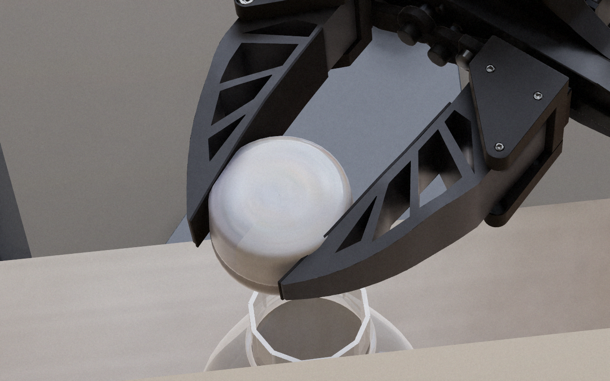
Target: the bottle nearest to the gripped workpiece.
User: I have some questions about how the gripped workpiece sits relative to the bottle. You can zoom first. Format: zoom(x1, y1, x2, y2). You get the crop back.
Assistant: zoom(130, 70, 440, 380)
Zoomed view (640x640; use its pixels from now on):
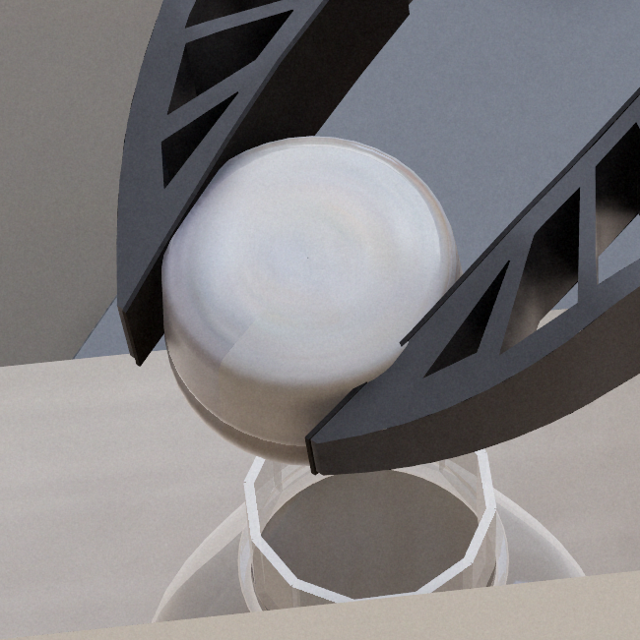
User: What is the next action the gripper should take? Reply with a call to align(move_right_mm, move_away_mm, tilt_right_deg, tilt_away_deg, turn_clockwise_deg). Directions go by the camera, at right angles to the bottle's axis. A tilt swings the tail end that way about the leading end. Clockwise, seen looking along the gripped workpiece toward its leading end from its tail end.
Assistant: align(6.2, -10.7, 2, 3, 0)
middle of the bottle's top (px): (370,495)
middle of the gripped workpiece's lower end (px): (318,331)
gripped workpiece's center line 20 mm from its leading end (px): (308,260)
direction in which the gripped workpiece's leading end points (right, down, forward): [0.06, 0.48, 0.87]
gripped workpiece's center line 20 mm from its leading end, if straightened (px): (314,253)
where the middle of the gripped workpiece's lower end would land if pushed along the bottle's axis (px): (323,430)
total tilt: 4°
